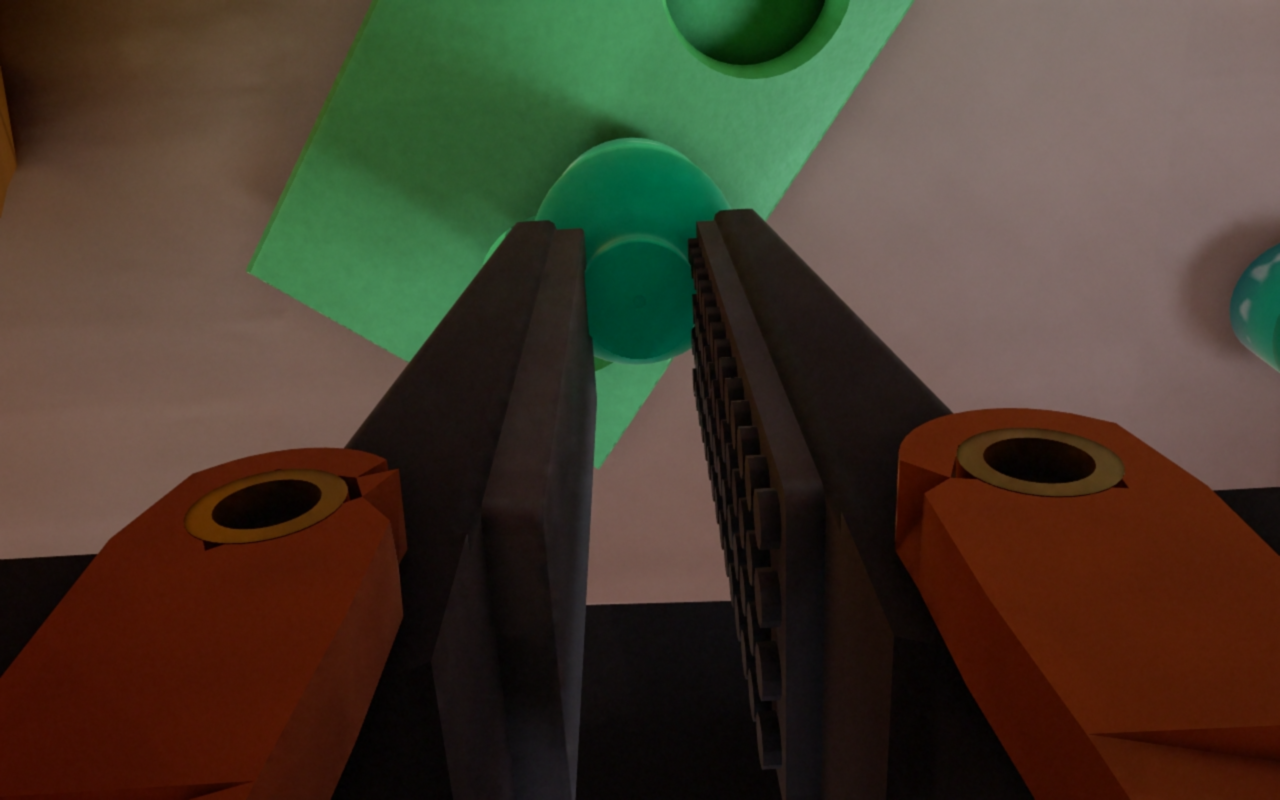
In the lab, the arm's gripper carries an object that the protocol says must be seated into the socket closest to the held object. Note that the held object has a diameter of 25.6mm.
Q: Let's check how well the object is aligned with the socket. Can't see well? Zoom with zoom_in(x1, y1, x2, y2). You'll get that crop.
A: zoom_in(300, 0, 840, 540)
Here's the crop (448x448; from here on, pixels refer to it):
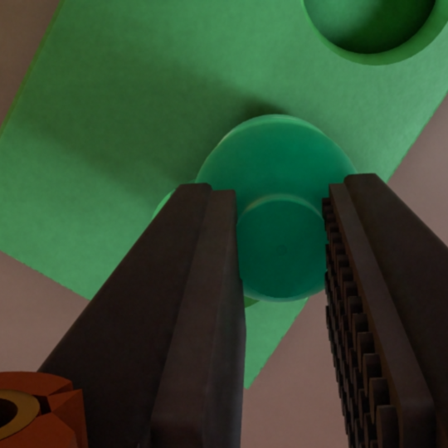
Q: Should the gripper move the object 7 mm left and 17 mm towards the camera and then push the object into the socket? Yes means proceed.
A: No. That move goes the wrong way. Tilt the object's back end 2.9° left and 2.6° away from the camera, pivoting on its leading end. Move the object 7 mm left and 17 mm away from the camera. Then slide it straight in.
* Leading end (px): [275, 185]
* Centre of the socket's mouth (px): [217, 246]
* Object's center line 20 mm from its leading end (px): [278, 212]
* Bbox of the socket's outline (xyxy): [147, 176, 287, 311]
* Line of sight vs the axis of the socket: 18.1°
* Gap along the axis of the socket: 10 mm
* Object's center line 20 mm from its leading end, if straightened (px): [269, 215]
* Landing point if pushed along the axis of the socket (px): [278, 172]
